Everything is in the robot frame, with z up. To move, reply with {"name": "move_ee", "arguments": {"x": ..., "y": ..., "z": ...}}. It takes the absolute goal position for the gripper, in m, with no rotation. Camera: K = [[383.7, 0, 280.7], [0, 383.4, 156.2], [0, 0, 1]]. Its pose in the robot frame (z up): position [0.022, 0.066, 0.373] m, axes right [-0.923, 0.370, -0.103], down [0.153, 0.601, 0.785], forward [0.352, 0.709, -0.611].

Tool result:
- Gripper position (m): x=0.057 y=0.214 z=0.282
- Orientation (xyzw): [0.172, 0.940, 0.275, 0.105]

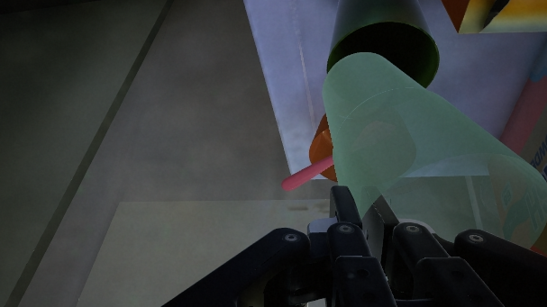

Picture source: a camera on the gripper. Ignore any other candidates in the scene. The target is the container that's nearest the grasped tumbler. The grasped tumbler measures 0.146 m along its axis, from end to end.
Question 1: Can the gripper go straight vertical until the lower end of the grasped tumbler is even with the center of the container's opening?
{"name": "move_ee", "arguments": {"x": 0.057, "y": 0.214, "z": 0.270}}
